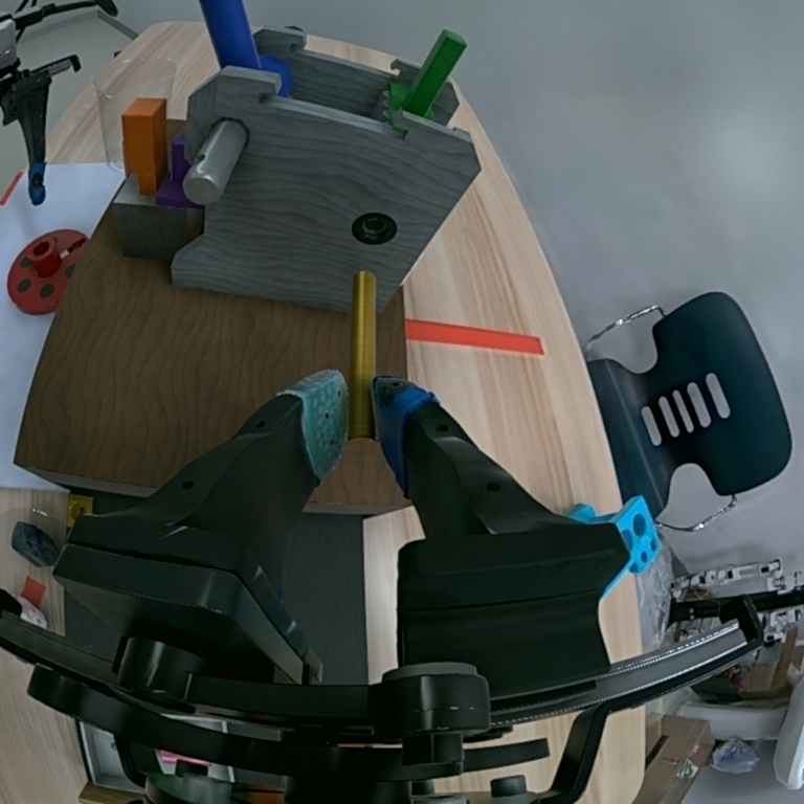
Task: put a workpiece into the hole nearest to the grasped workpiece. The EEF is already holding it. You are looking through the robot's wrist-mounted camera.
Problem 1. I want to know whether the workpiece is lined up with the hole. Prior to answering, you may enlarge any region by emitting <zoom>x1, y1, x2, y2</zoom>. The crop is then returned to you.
<zoom>270, 180, 460, 370</zoom>
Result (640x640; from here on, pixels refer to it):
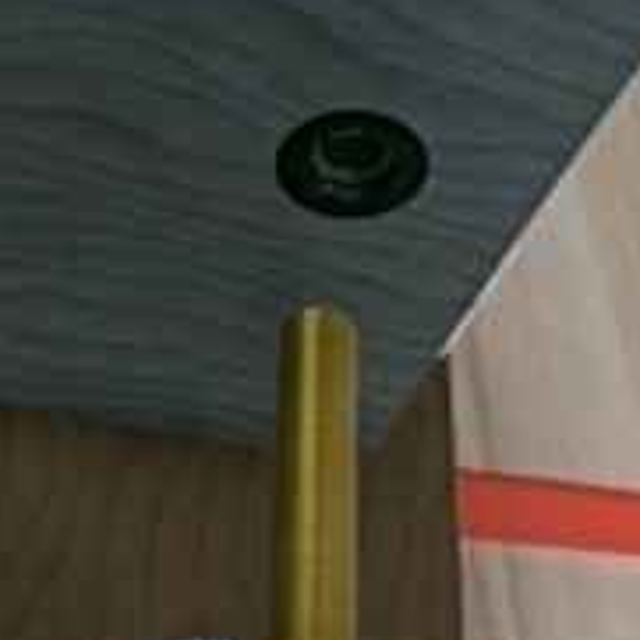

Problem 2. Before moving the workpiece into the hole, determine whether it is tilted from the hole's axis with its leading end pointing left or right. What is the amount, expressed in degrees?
Left, 1°

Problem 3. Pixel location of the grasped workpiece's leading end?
(317, 329)

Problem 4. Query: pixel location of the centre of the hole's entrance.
(352, 165)

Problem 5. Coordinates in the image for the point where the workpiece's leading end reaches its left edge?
(279, 328)

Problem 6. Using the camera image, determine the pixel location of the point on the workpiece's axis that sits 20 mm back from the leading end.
(313, 487)

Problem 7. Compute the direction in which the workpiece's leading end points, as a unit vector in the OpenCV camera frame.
[-0.03, -0.93, 0.38]

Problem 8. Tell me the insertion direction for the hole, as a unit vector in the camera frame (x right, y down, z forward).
[-0.02, -0.93, 0.38]

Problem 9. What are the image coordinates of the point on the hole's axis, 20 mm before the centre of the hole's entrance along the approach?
(347, 290)

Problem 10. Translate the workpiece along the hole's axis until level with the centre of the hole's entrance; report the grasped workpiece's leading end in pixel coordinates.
(326, 163)
